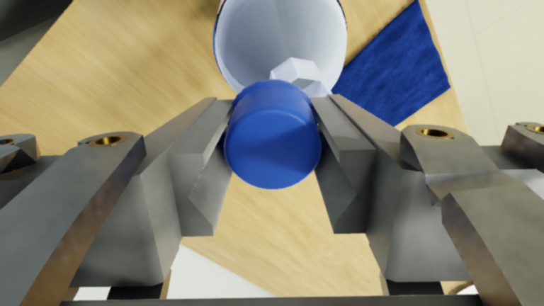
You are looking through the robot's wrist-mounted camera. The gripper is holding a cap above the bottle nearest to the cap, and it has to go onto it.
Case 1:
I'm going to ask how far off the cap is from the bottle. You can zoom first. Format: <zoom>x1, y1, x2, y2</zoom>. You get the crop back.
<zoom>150, 0, 380, 230</zoom>
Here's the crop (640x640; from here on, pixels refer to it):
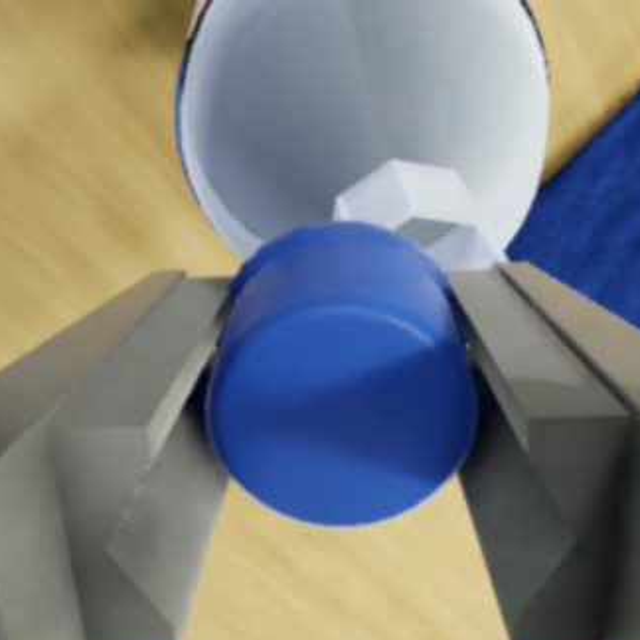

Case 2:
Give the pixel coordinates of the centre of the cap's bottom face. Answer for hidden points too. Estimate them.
(341, 342)

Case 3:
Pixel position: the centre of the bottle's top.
(423, 292)

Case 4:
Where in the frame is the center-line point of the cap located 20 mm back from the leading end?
(341, 416)

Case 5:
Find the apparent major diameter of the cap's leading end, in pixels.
247 px

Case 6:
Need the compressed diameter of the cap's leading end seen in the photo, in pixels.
224 px

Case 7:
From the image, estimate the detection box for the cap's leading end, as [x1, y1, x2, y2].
[217, 220, 464, 445]

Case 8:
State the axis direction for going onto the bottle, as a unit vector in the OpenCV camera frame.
[-0.09, -0.62, 0.78]

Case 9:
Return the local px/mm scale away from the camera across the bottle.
5.7

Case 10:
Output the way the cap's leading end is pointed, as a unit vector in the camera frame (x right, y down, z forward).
[0.00, -0.52, 0.85]

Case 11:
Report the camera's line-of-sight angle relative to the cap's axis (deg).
25 deg

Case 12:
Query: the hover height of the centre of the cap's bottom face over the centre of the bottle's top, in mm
14.1 mm

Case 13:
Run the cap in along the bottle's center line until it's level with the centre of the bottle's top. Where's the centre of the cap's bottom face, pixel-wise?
(332, 292)

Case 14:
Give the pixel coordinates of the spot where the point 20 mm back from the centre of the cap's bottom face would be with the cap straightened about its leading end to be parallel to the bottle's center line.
(357, 433)

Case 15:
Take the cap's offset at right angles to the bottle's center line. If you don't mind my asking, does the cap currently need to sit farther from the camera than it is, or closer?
farther

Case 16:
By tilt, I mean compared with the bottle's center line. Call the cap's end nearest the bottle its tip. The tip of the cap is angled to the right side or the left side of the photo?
It is angled to the right side.

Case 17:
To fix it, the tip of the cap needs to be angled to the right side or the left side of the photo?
It needs to be angled to the left side.

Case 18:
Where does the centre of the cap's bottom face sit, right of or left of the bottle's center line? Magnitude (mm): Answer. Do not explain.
left, 13.4 mm

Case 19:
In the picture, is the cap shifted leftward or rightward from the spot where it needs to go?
It's shifted leftward.

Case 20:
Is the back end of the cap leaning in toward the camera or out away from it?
toward

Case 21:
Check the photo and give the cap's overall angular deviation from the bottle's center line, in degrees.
9 deg
